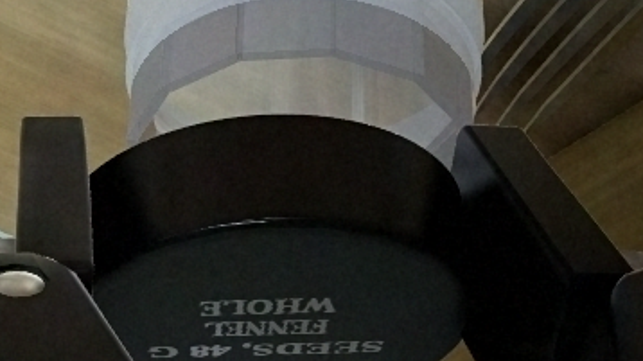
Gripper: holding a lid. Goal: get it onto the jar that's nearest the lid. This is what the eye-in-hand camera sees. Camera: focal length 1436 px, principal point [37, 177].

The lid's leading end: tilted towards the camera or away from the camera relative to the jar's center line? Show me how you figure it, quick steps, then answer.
Leading end at [257, 230]
10 mm back along its center line: [263, 304]
If it were straight, that would be at [254, 303]
The difference has a component of 1.9 px away from the camera
At about 4.5 px/mm, that's 1.9 / 4.5 = 0.4 mm
Its rear end leans asin(0.4 / 10) = 2° that way, so its leading end points towards the camera
So: Towards
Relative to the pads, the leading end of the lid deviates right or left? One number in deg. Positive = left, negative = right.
0
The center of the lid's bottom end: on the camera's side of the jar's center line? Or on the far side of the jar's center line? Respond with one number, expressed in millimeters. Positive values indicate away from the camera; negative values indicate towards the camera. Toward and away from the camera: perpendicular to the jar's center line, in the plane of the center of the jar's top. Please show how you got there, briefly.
Leading end at [257, 230], jar at [298, 160]
Gap along the axis ≈ 8.8 mm
Pushed straight on, it lands at [259, 171]
Its miss has a component of 11.8 px away from the camera
Scale that way ≈ 4.89 px/mm
Offset = 11.8 / 4.89 = 2.4 mm
So: +2.4
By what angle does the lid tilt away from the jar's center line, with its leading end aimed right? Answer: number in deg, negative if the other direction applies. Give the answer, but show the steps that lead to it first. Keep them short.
Leading end at [257, 230]
10 mm back along its center line: [263, 304]
If it were straight, that would be at [254, 303]
The difference has a component of 9.1 px right
At about 8.82 px/mm, that's 9.1 / 8.82 = 1.0 mm
Its rear end leans asin(1.0 / 10) = 6° that way, so its leading end points left
So: -6
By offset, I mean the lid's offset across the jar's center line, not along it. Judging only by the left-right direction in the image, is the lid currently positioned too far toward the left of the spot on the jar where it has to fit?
Yes
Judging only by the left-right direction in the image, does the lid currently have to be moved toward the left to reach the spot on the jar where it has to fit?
No
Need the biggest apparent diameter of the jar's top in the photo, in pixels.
345 px
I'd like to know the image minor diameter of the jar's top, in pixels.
203 px
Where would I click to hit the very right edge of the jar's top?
[474, 164]
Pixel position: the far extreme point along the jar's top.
[293, 252]
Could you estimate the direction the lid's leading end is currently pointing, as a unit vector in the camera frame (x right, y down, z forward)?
[0.01, -0.83, 0.55]
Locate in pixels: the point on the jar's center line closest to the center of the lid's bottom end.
[297, 220]
